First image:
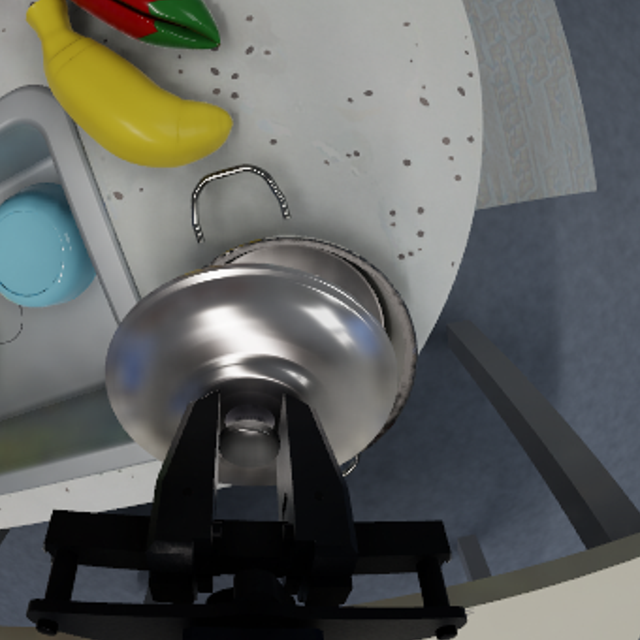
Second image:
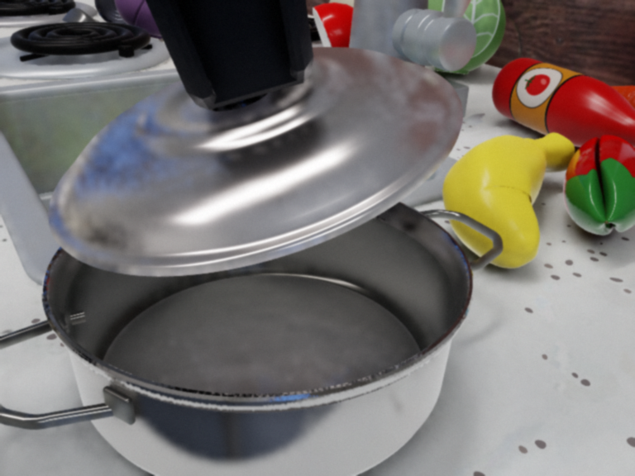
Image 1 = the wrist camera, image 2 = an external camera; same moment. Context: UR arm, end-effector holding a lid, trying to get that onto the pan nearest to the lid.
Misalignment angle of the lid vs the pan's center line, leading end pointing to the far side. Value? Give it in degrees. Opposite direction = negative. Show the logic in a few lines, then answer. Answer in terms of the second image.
Leading end at (253, 145)
10 mm back along its center line: (241, 107)
If it were straight, that would be at (252, 104)
The difference has a component of 1.1 px to the near side
At about 1.23 px/mm, that's 1.1 / 1.23 = 0.9 mm
Its tail end leans asin(0.9 / 10) = 5° that way, so its leading end points to the far side
Final answer: 5
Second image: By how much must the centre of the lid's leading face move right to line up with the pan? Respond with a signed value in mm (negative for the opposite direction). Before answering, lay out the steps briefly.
Leading end at (253, 145), pan at (263, 254)
Gap along the axis ≈ 23.0 mm
Pushed straight on, it lands at (255, 230)
Its miss has a component of 8.3 px left
Scale that way ≈ 4.05 px/mm
Offset = 8.3 / 4.05 = 2.0 mm
Final answer: 2.0
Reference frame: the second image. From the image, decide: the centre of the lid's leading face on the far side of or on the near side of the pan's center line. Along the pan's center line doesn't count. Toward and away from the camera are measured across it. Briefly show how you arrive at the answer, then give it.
The second image: leading end at (253, 145), pan at (263, 254)
The first image: leading end at (250, 394), pan at (289, 367)
Let g be the gap along the axis, d the offset away from the second image's camera, and s the offset to the right in the second image
s ≈ -2.0 mm
In the second image it looks 26.2 mm out along the axis: 0.87 g + 0.49 d = 26.2
In the first image it looks -12.6 mm across the axis (right is positive): -0.98 d + 0.19 s = -12.6
Solving: g = 23.1 mm, d = 12.5 mm
Final answer: far side
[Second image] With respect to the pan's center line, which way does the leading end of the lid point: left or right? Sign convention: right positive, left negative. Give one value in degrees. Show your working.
Leading end at (253, 145)
10 mm back along its center line: (241, 107)
If it were straight, that would be at (252, 104)
The difference has a component of 11.3 px left
At about 4.36 px/mm, that's 11.3 / 4.36 = 2.6 mm
Its tail end leans asin(2.6 / 10) = 15° that way, so its leading end points right
Final answer: 15
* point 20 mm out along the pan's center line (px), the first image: (288, 391)
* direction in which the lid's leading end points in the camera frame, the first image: [0.00, -0.71, 0.71]
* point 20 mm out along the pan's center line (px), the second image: (262, 177)
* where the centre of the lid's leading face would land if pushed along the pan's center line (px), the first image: (255, 366)
